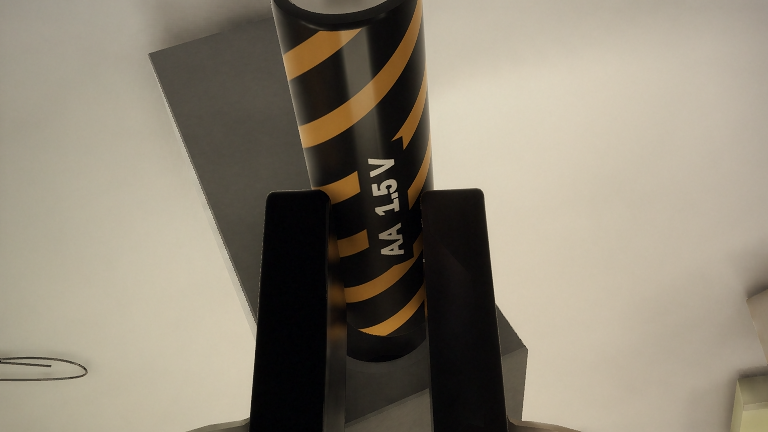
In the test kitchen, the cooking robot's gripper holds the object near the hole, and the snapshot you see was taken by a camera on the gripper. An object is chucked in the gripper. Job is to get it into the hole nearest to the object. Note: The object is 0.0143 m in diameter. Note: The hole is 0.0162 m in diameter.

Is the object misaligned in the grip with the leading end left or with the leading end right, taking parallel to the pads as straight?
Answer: Right
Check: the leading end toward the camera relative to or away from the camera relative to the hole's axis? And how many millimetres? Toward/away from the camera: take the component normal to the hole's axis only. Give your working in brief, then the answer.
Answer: Leading end at [388, 296], hole at [378, 316]
Gap along the axis ≈ 7.7 mm
Pushed straight in, it lands at [392, 329]
Its miss has a component of 14.7 px toward the camera
Scale that way ≈ 5.54 px/mm
Offset = 14.7 / 5.54 = 2.7 mm
=> Toward, 2.7 mm
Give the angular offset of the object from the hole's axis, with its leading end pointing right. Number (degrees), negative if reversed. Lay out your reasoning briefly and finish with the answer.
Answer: Leading end at [388, 296]
30 mm back along its center line: [365, 131]
If it were straight, that would be at [368, 128]
The difference has a component of 3.7 px left
At about 9.02 px/mm, that's 3.7 / 9.02 = 0.4 mm
Its rear end leans asin(0.4 / 30) = 1° that way, so its leading end points right
=> 1
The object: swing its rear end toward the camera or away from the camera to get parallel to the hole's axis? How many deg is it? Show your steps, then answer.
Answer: Leading end at [388, 296]
30 mm back along its center line: [365, 131]
If it were straight, that would be at [368, 128]
The difference has a component of 2.4 px toward the camera
At about 5.77 px/mm, that's 2.4 / 5.77 = 0.4 mm
Its rear end leans asin(0.4 / 30) = 1° that way, so its leading end points away from the camera
=> Away, 1°
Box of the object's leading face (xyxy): [337, 256, 440, 339]
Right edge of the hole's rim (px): [433, 308]
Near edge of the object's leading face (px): [394, 338]
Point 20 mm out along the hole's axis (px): [366, 223]
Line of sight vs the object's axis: 38°
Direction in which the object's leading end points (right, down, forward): [0.09, 0.68, 0.73]
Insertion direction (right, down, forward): [0.08, 0.69, 0.72]
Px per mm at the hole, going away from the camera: 5.4
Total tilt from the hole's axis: 1°
